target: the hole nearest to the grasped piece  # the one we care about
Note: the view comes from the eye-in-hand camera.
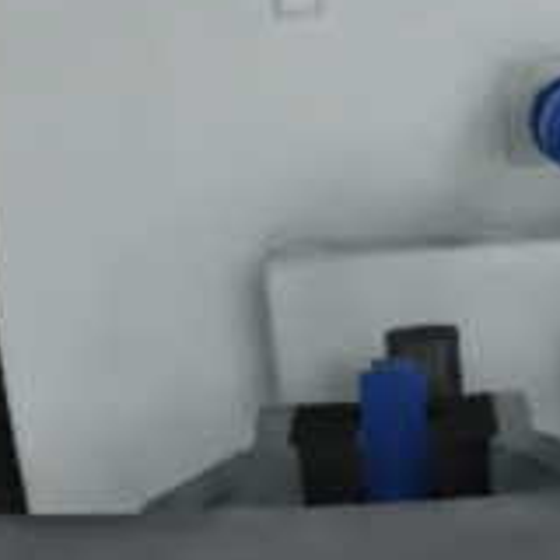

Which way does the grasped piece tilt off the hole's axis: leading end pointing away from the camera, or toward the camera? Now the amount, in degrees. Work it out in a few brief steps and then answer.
If it were straight, the grasped piece would be seen about 21° from end-on
It's seen about 21° from end-on
Its rear end leans 21 - 21 = 0°
Answer: 0°

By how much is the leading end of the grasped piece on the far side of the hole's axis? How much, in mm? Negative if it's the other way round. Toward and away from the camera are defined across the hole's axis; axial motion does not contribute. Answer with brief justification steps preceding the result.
Leading end at [395, 413], hole at [425, 396]
Gap along the axis ≈ 10.4 mm
Pushed straight in, it lands at [394, 390]
Its miss has a component of 8.6 px toward the camera
Scale that way ≈ 5.6 px/mm
Offset = 8.6 / 5.6 = 1.5 mm
Answer: -1.5

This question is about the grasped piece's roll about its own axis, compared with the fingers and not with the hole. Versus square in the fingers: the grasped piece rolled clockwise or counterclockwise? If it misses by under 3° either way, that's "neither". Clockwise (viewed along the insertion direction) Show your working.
Across its leading end, its midline runs from [375, 414] to [416, 411]
Square in the fingers, that would run from [375, 414] to [416, 411]
So it's rolled about 0°
Answer: neither

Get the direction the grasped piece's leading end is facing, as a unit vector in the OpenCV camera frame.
[-0.06, -0.21, 0.97]

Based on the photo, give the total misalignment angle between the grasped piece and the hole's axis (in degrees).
1°
